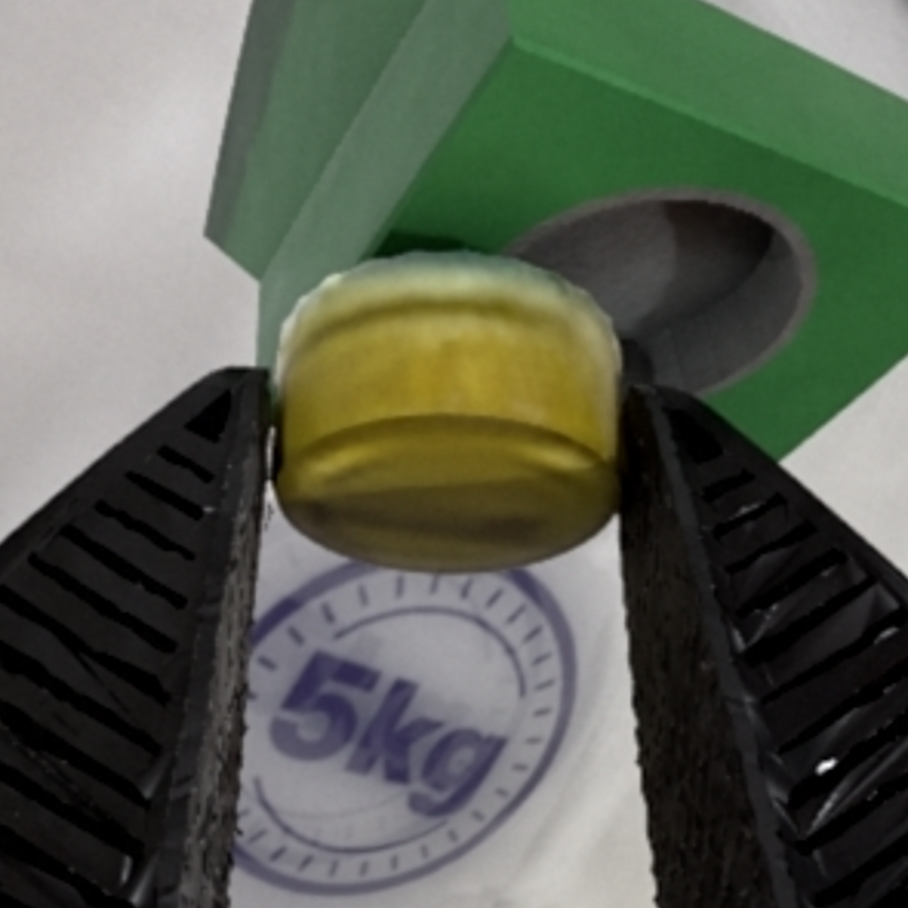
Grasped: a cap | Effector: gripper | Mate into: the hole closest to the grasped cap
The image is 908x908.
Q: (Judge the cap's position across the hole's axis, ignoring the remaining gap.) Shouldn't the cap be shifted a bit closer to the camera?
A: No
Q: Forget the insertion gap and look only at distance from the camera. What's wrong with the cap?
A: Too close to the camera.
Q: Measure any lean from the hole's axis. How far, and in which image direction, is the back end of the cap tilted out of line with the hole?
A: 5° to the left
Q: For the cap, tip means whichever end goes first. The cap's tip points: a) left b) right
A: b
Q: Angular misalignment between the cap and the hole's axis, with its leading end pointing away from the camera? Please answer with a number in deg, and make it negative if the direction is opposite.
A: -1
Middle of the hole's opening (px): (641, 316)
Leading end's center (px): (448, 360)
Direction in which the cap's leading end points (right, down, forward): [-0.05, -0.74, 0.67]
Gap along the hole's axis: 3.3 mm
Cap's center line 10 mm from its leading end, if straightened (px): (458, 463)
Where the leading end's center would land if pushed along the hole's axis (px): (445, 330)
